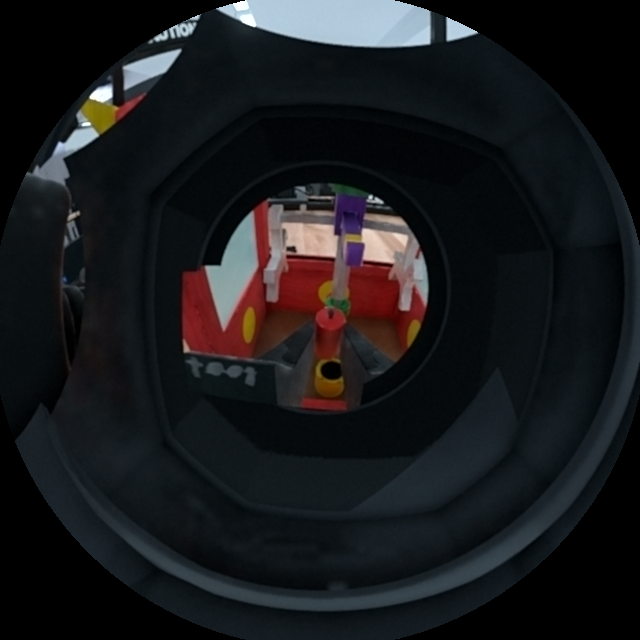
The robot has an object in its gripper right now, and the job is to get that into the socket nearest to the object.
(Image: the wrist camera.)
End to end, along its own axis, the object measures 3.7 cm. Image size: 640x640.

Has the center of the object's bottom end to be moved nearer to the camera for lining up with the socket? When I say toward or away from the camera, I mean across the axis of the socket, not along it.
yes
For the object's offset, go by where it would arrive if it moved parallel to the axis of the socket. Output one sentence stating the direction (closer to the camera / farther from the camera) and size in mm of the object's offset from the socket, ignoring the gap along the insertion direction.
The object is 4 mm farther from the camera.
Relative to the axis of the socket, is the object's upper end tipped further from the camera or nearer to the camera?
nearer
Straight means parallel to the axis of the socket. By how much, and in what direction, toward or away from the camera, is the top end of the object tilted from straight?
10.0° toward the camera
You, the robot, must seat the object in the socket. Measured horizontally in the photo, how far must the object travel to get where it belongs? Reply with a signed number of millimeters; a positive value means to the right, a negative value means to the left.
+5 mm
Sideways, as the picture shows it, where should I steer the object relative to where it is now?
Further right
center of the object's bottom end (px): [326, 350]
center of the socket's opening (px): [331, 370]
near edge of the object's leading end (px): [324, 360]
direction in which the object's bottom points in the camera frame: [-0.04, 0.61, 0.79]
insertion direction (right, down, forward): [-0.05, 0.74, 0.67]
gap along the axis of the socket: 14 mm
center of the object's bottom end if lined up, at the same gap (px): [334, 356]
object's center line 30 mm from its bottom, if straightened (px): [330, 312]
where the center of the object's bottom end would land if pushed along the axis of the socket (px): [324, 364]
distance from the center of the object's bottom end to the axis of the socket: 6 mm
